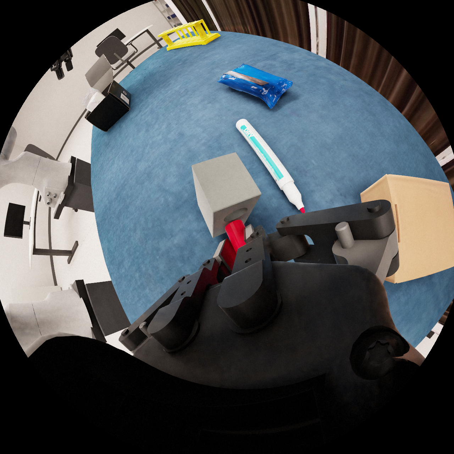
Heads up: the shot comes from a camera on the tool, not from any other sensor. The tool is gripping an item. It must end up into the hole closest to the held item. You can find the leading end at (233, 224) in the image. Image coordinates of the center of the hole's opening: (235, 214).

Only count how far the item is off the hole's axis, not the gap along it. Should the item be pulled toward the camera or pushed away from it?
pulled

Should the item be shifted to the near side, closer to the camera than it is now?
Yes

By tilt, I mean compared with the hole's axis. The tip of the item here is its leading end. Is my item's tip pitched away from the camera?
Yes.

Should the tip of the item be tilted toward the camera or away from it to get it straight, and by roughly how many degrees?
Toward the camera, 7°
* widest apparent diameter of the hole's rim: 27 px
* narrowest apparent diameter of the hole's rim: 7 px
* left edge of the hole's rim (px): (223, 220)
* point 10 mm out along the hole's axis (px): (241, 225)
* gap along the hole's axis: 3.1 mm
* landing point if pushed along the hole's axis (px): (232, 221)
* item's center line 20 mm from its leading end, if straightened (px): (243, 245)
